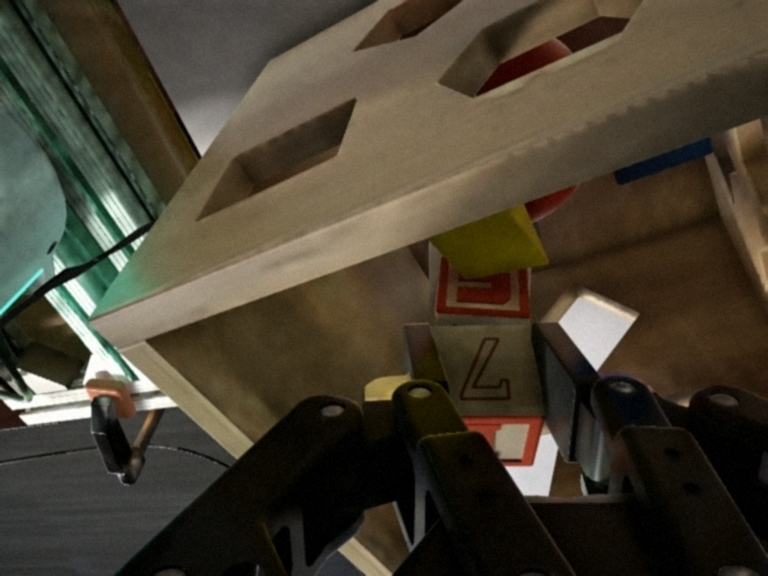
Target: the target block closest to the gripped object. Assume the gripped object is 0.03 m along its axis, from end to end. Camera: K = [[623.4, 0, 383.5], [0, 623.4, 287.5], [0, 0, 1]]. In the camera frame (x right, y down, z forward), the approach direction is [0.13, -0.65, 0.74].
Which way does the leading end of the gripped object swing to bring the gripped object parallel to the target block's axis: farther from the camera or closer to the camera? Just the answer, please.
Farther

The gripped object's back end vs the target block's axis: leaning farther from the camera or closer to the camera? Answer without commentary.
Farther

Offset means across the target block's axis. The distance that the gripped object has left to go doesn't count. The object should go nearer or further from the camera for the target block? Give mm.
Further, 10 mm.

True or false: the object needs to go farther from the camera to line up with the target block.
True

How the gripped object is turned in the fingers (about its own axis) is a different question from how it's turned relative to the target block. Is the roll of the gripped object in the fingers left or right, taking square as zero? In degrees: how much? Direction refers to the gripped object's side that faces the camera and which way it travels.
5° left

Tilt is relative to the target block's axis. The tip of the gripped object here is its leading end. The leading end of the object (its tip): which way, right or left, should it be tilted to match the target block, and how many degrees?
Right, 5°

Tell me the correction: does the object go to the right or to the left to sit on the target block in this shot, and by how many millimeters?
To the right, 1 millimeter

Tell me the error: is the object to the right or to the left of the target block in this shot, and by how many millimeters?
To the left, 1 millimeter

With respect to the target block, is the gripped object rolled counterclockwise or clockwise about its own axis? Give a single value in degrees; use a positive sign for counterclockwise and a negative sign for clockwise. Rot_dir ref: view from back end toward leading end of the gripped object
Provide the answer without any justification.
1

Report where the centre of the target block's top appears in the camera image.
[479, 348]

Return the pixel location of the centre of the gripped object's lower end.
[477, 353]

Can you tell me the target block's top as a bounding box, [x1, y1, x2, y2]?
[433, 312, 531, 382]

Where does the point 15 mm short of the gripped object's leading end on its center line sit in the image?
[480, 396]

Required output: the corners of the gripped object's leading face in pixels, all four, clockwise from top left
[427, 324], [532, 322], [522, 379], [429, 379]

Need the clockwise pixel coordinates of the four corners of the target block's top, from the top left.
[434, 312], [531, 317], [521, 382], [433, 375]

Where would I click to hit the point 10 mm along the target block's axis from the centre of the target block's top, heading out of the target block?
[479, 371]

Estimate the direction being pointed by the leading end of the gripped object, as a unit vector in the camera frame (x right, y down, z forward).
[0.04, -0.76, 0.65]

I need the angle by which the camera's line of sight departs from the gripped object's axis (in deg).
56

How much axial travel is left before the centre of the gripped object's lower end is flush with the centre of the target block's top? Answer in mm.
11 mm

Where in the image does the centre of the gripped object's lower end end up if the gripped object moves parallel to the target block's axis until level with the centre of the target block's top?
[478, 326]

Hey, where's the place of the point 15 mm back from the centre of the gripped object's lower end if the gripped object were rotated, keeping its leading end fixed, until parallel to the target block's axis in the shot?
[476, 391]
